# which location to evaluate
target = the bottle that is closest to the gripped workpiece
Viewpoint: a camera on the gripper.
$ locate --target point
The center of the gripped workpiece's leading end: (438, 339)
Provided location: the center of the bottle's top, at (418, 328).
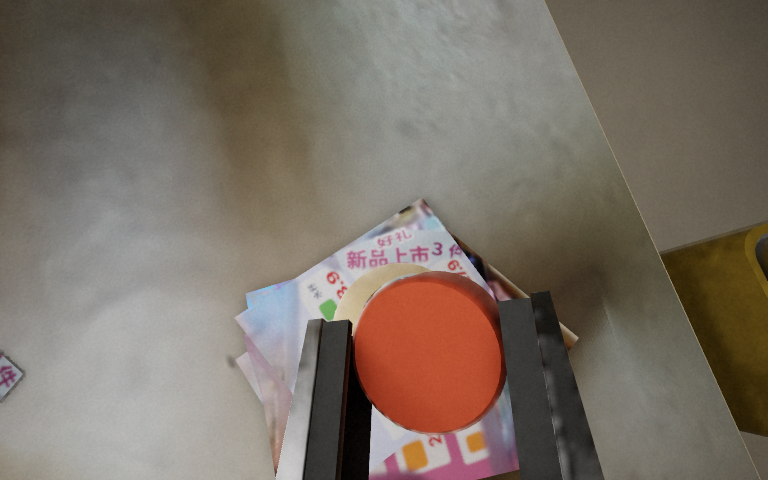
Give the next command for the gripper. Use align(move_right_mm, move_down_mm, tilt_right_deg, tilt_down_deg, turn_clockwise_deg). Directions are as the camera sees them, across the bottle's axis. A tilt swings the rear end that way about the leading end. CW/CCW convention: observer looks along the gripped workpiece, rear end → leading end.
align(-4.2, -3.3, 23, -13, 0)
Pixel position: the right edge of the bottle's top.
(473, 328)
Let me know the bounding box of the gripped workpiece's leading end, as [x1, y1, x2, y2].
[374, 271, 509, 407]
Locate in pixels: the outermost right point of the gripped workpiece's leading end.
(510, 345)
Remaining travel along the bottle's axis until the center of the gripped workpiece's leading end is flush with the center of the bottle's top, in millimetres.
Can't tell exactly from nearly end-on: probably 7 to 22 mm. A side view would settle it.
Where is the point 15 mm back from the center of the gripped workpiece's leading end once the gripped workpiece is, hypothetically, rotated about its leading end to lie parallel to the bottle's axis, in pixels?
(450, 338)
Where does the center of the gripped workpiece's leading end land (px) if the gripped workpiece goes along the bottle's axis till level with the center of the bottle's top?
(431, 339)
